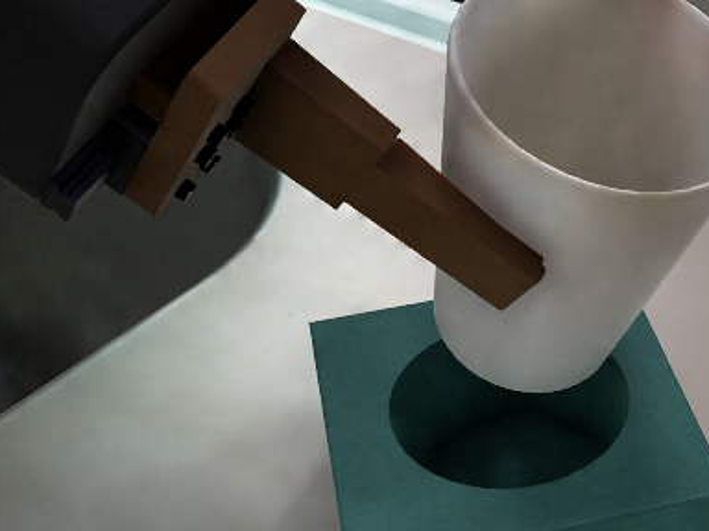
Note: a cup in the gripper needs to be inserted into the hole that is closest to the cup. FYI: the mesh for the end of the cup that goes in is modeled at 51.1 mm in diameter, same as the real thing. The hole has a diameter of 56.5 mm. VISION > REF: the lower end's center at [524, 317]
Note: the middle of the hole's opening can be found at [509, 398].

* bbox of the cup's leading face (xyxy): [432, 246, 612, 394]
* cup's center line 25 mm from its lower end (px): [548, 250]
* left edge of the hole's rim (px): [388, 408]
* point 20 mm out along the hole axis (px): [503, 334]
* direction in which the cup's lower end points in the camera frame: [-0.26, 0.50, 0.83]
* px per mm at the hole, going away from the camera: 2.9
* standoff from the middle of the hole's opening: 9 mm
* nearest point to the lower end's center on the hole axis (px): [506, 369]
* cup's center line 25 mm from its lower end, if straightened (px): [517, 231]
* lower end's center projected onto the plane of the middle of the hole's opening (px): [526, 347]
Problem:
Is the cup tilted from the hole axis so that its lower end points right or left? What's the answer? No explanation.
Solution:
left
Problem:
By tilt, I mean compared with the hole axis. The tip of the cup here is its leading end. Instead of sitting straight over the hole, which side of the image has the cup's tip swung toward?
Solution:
Left
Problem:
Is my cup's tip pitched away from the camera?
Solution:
Yes.
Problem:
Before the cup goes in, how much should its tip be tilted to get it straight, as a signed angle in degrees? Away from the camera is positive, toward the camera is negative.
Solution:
-14°
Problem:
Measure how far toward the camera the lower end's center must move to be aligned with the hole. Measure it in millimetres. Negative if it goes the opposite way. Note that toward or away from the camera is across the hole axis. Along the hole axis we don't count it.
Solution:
18
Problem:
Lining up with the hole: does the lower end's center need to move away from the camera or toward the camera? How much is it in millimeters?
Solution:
18 mm toward
